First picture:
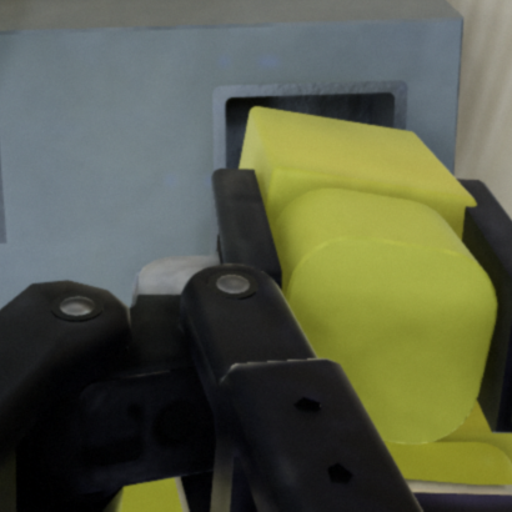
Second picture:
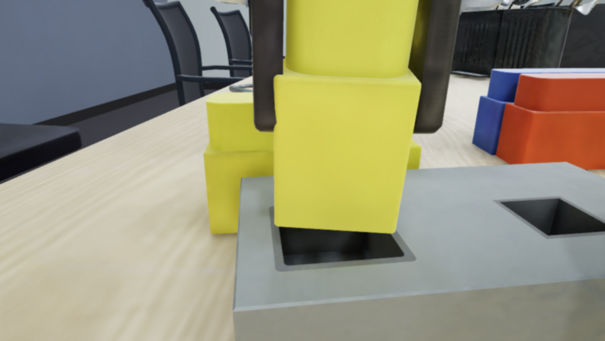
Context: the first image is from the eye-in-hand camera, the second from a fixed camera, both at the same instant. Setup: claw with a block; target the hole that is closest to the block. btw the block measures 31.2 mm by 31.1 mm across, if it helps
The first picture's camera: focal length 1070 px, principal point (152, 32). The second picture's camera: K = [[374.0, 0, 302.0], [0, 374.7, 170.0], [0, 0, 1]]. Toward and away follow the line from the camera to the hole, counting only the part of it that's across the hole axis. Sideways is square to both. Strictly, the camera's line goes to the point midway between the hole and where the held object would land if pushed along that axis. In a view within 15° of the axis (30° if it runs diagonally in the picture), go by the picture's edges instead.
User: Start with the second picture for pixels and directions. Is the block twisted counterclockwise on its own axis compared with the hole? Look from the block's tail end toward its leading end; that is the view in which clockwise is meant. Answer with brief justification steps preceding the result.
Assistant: Across its leading end, its midline runs from (280, 194) to (387, 201)
Matched to the hole, that would run from (280, 200) to (385, 195)
So it's rolled about 11° clockwise
Final answer: No
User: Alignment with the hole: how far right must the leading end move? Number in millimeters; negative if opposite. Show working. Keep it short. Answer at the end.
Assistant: Leading end at (333, 198), hole at (333, 229)
Gap along the axis ≈ 10.2 mm
Pushed straight in, it lands at (332, 229)
Its miss has a component of 0.7 px left
Scale that way ≈ 3.35 px/mm
Offset = 0.7 / 3.35 = 0.2 mm
Final answer: +0.2
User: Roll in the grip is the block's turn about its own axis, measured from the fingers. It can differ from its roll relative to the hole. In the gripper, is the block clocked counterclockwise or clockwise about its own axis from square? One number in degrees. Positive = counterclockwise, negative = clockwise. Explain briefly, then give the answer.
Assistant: Across its leading end, its midline runs from (280, 194) to (387, 201)
Square in the fingers, that would run from (280, 198) to (386, 197)
So it's rolled about 7° clockwise
Final answer: -7
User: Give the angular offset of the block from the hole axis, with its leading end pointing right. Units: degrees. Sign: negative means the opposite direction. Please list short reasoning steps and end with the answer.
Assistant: Leading end at (333, 198)
50 mm back along its center line: (348, 11)
If it were straight, that would be at (339, 11)
The difference has a component of 8.8 px right
At about 4.26 px/mm, that's 8.8 / 4.26 = 2.1 mm
Its tail end leans asin(2.1 / 50) = 2° that way, so its leading end points left
Final answer: -2
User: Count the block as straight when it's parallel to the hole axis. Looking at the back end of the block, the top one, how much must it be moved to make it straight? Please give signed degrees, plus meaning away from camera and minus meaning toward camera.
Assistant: +7°
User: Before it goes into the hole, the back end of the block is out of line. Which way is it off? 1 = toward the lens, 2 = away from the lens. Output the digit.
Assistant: 1
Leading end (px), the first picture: (317, 199)
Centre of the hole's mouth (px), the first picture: (308, 173)
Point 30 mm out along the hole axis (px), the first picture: (336, 248)
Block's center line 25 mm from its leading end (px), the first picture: (341, 248)
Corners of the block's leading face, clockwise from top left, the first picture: (250, 104), (417, 132), (383, 291), (220, 264)
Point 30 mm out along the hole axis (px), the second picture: (336, 132)
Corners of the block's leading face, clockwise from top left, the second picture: (286, 170), (381, 175), (396, 234), (273, 226)
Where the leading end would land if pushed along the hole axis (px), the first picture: (309, 175)
